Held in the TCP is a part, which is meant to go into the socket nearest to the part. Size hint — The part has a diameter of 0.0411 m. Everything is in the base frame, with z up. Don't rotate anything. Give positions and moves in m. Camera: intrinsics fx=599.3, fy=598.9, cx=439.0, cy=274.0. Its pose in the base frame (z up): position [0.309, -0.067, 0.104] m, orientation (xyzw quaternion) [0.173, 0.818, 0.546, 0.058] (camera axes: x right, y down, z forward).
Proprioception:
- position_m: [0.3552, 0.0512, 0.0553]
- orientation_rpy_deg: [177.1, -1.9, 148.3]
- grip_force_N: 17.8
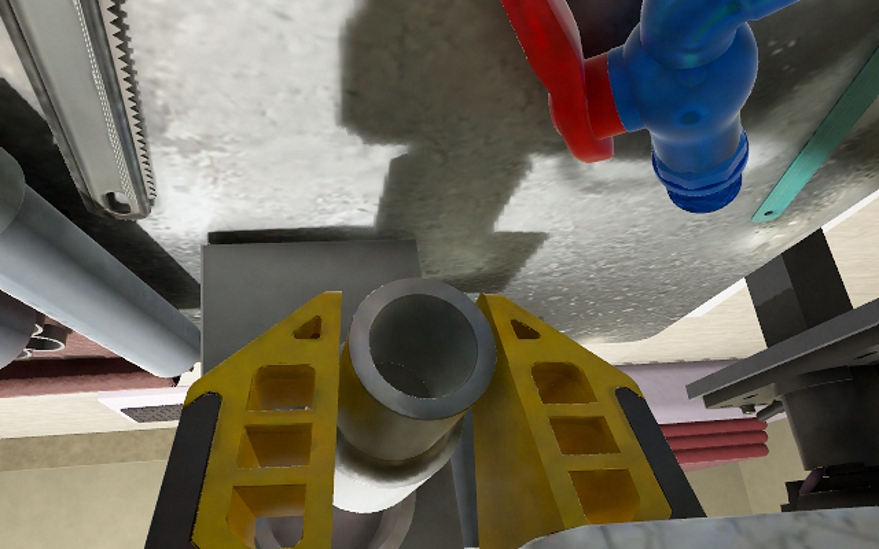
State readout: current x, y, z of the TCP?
[0.3552, 0.0512, 0.0553]
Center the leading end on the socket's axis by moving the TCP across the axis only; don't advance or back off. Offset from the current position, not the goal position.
[0.0079, -0.0054, 0.0140]
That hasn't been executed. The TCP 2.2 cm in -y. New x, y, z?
[0.3552, 0.0292, 0.0553]
